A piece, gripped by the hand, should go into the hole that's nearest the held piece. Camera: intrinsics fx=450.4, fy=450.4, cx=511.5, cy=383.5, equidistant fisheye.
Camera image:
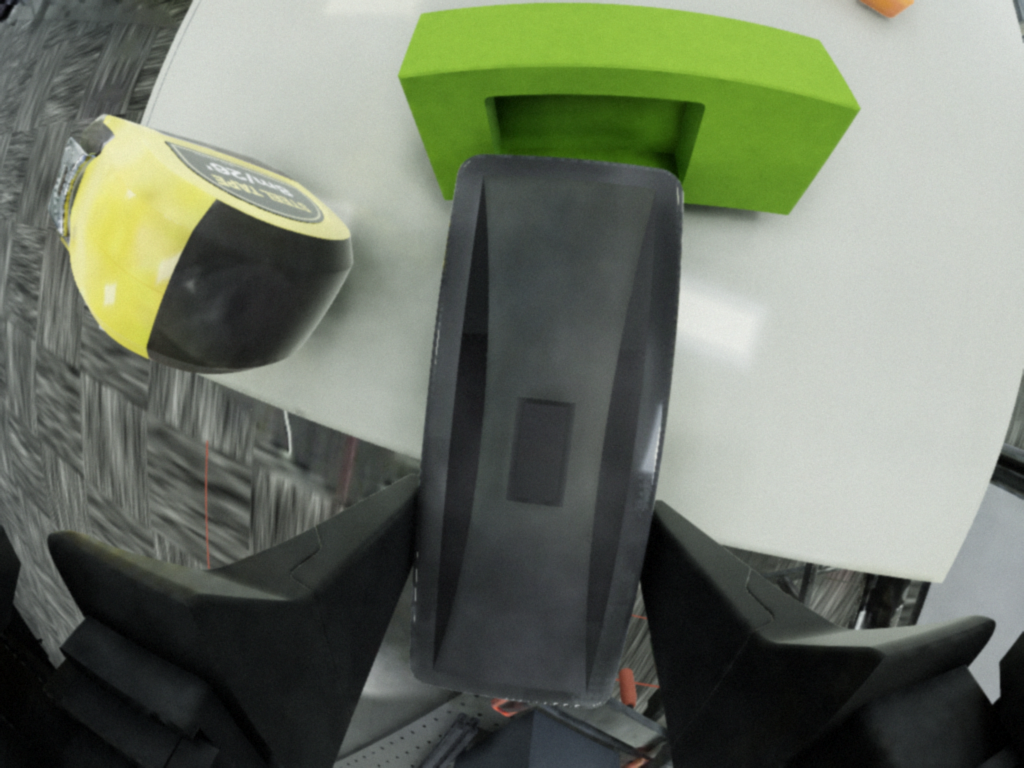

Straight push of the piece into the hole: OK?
No. Tilt the piece's tail end 6 deg right and 14 deg toward the camera, pivoting on its leading end. Move the piece 5.8 mm right and 4.6 mm toward the camera. Then slide it straight in.

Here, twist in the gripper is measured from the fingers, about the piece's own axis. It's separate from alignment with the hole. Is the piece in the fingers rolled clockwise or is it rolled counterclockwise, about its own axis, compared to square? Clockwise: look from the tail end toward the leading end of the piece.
counterclockwise

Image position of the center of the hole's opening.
(595, 143)

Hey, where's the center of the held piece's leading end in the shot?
(573, 184)

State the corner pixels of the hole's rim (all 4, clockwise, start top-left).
(483, 96), (709, 104), (681, 187), (499, 183)

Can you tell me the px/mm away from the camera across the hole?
2.8

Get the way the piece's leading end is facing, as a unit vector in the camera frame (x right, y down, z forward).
[0.11, -0.99, -0.02]

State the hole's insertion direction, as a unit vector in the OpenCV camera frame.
[0.05, -0.97, 0.24]

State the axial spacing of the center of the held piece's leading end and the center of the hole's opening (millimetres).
9.7 mm

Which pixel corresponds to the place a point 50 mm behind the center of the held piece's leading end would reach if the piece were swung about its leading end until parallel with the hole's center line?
(574, 388)

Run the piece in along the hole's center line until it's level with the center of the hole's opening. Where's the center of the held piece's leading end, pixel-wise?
(572, 155)
